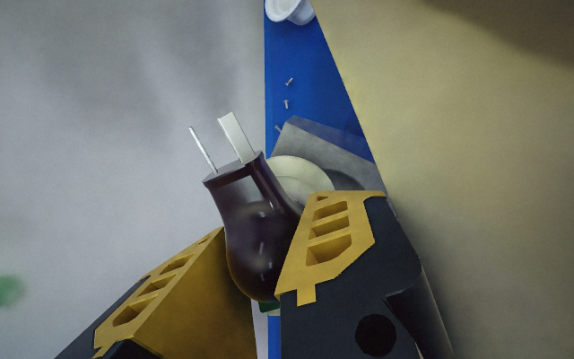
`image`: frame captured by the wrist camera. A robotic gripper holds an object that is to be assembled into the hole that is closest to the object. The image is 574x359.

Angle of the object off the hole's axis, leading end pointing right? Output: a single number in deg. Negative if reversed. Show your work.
Leading end at x=287, y=202
50 mm back along its center line: x=270, y=267
If it were straight, that would be at x=258, y=260
The difference has a component of 13.8 px right
At about 2.91 px/mm, that's 13.8 / 2.91 = 4.7 mm
Its back end leans asin(4.7 / 50) = 5° that way, so its leading end points left
Answer: -5
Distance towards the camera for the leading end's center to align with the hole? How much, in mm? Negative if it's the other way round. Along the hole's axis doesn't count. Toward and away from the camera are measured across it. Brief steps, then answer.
Leading end at x=287, y=202, hole at x=323, y=214
Gap along the axis ≈ 4.4 mm
Pushed straight in, it lands at x=289, y=198
Its miss has a component of 4.3 px towards the camera
Scale that way ≈ 1.77 px/mm
Offset = 4.3 / 1.77 = 2.4 mm
Answer: -2.4
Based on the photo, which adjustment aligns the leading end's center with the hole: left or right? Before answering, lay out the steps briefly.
Leading end at x=287, y=202, hole at x=323, y=214
Gap along the axis ≈ 4.4 mm
Pushed straight in, it lands at x=289, y=198
Its miss has a component of 37.7 px left
Scale that way ≈ 1.97 px/mm
Offset = 37.7 / 1.97 = 19.1 mm
Answer: right
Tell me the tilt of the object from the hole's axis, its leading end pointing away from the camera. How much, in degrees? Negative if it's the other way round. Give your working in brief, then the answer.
If it were straight, the object would be seen about 27° from end-on
It's seen about 27° from end-on
Its back end leans 27 - 27 = 0°
Answer: 0
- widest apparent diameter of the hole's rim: 99 px
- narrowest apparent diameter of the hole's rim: 87 px
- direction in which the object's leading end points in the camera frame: [0.12, -0.38, 0.92]
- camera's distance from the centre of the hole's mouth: 15.3 cm
